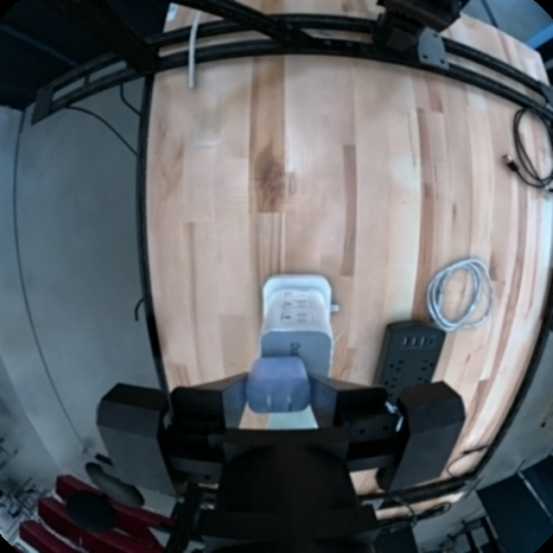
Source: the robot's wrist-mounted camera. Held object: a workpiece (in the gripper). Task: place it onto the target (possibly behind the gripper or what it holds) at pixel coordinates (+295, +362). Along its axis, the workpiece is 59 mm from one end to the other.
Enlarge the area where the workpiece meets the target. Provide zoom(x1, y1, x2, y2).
zoom(180, 280, 350, 450)
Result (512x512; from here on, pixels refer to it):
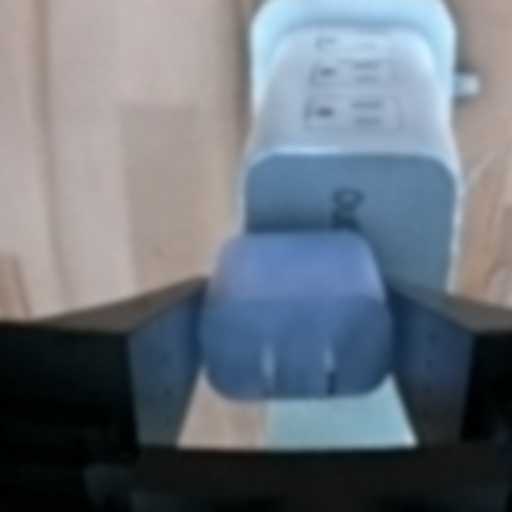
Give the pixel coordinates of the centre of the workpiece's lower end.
[293, 278]
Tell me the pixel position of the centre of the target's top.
[348, 247]
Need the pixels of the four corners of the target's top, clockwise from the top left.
[235, 146], [465, 149], [449, 333], [243, 329]
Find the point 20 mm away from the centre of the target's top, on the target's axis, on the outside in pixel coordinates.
[347, 287]
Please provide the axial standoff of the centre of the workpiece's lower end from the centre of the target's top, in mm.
7 mm
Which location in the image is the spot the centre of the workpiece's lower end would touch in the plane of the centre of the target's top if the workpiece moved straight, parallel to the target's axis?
[295, 264]
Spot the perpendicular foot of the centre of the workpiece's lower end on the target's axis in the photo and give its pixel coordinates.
[348, 261]
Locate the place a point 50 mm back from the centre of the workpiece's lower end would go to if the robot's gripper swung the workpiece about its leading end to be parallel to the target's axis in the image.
[275, 401]
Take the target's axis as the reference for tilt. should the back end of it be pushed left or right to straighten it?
left
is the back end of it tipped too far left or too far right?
right
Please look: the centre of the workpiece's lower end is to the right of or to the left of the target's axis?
left
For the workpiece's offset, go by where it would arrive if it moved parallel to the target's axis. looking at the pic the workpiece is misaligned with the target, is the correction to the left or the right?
to the right
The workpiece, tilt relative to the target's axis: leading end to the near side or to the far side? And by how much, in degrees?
far side, 11°
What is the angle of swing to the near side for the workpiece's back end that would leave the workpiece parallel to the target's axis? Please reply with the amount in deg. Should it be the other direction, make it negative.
-11
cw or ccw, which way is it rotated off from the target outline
ccw
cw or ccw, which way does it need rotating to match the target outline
cw
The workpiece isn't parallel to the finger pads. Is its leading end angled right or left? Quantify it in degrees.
0°
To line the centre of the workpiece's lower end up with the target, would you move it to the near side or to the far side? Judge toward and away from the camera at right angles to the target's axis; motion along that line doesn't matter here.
near side
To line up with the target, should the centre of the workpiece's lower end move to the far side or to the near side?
near side
